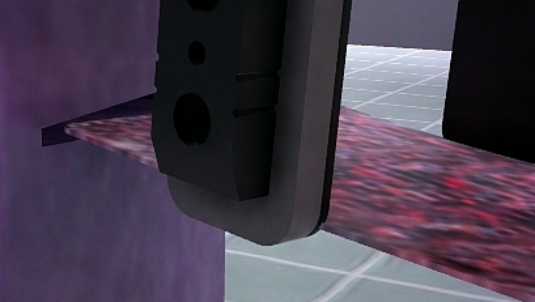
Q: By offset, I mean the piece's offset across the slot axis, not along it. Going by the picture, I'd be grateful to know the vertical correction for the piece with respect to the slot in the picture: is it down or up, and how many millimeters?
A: Down, 1.5 mm
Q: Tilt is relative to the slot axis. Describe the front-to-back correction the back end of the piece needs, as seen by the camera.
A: Leaning away from the camera
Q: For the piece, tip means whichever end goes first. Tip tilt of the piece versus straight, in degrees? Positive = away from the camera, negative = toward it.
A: +21°
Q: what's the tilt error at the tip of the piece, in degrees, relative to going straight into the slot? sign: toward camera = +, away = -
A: -21°
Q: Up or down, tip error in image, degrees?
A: Up 10°
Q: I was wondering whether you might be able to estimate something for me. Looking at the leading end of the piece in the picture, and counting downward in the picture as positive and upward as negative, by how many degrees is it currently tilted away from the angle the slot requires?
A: -10°
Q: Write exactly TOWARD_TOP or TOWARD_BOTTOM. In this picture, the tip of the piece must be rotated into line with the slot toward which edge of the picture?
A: TOWARD_BOTTOM
